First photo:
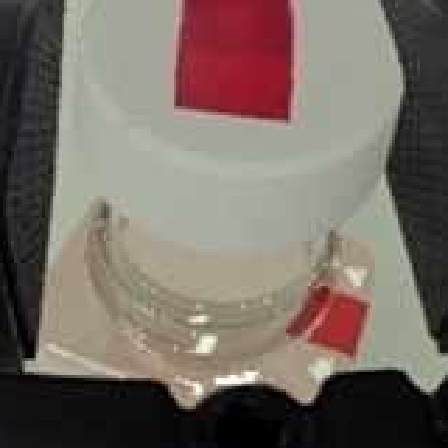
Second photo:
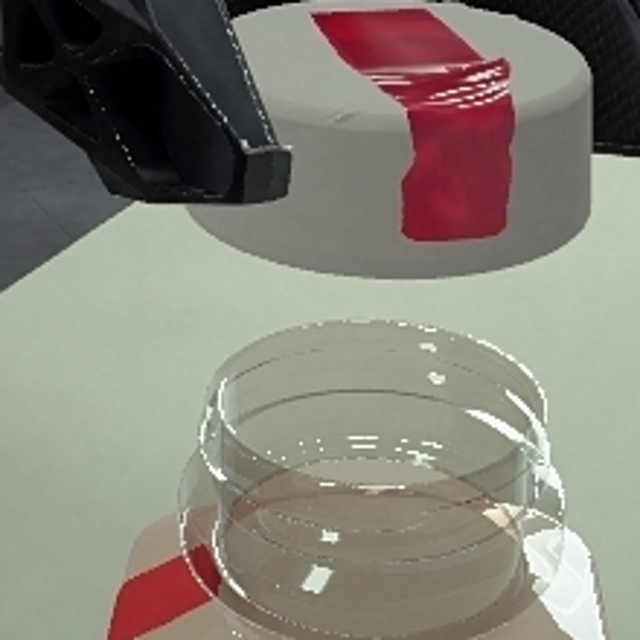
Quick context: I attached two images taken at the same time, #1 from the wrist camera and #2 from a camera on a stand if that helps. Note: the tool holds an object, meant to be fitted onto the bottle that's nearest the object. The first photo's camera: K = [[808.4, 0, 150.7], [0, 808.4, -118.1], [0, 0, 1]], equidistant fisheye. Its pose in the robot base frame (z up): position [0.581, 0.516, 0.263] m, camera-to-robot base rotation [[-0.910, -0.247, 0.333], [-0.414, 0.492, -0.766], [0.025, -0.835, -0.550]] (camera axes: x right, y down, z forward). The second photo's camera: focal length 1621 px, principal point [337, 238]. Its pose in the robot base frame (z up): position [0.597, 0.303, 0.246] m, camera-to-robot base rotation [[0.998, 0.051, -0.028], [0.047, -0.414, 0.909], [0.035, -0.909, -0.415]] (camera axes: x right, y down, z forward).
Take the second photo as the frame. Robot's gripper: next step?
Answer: Shift the object 1.7 mm closer to the camera. Then push it straight on.
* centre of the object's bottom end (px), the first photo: [233, 118]
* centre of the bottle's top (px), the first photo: [221, 204]
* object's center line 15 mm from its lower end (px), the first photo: [245, 34]
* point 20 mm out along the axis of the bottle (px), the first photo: [235, 118]
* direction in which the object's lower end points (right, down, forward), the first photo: [-0.02, 0.83, 0.56]
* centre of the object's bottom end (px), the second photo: [385, 193]
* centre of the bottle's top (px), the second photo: [376, 395]
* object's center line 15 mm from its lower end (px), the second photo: [392, 47]
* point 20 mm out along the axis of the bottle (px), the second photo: [386, 218]
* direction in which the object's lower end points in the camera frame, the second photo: [-0.03, 0.91, 0.41]
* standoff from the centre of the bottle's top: 22.0 mm
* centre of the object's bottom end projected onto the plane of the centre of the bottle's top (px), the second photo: [375, 387]
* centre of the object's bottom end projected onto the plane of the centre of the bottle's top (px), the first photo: [218, 213]
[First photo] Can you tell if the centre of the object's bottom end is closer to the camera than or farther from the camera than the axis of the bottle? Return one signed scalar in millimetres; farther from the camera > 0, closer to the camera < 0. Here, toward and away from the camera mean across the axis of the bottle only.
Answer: -1.7
